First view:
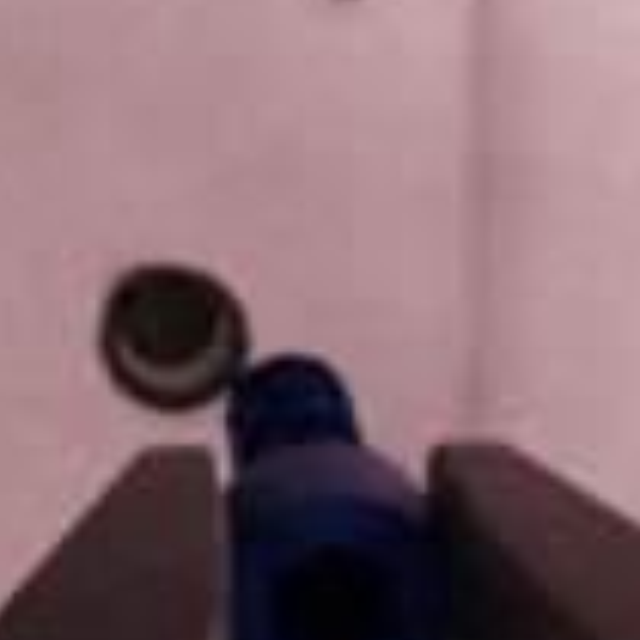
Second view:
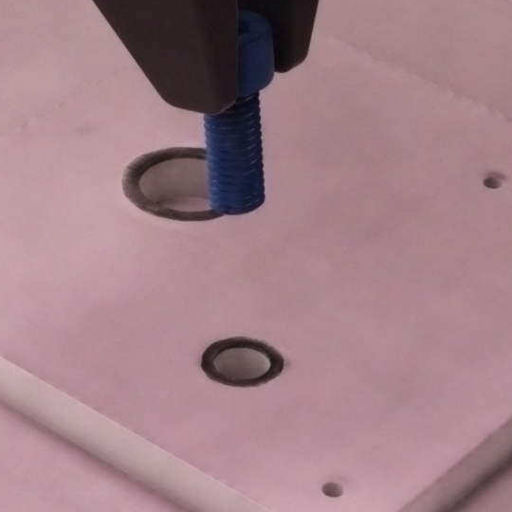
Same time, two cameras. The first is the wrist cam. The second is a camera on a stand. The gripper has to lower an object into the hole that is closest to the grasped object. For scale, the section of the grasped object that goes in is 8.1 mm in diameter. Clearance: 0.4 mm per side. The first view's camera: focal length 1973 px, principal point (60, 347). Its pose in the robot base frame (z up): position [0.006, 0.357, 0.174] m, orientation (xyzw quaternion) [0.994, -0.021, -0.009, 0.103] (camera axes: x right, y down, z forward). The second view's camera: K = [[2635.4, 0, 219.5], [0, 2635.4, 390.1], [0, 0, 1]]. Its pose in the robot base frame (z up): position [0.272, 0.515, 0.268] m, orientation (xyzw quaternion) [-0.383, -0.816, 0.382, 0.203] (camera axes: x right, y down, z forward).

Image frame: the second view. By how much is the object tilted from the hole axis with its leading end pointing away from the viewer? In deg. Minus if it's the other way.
-5
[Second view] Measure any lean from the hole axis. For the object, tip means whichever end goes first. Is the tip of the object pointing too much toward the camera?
Yes
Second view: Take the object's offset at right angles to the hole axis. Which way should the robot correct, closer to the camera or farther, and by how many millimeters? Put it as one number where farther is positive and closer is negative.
+6 mm
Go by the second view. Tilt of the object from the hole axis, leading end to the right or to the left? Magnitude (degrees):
Right, 6°
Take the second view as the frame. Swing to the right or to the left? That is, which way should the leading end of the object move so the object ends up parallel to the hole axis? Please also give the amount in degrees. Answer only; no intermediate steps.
Left, 6°
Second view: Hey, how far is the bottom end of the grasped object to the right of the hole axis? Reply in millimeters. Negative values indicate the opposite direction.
-2
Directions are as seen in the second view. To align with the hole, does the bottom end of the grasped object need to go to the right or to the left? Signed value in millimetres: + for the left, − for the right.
-2
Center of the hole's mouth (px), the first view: (171, 338)
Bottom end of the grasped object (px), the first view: (287, 409)
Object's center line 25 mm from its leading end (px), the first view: (327, 582)
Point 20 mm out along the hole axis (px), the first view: (183, 394)
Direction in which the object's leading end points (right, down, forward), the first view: [0.02, -0.34, 0.94]
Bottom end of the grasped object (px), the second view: (237, 202)
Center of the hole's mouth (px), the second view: (242, 361)
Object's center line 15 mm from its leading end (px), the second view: (231, 110)
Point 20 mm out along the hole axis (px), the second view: (248, 257)
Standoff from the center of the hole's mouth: 34 mm
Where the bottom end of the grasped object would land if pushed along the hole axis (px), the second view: (228, 385)
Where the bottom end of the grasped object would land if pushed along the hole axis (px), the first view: (246, 310)
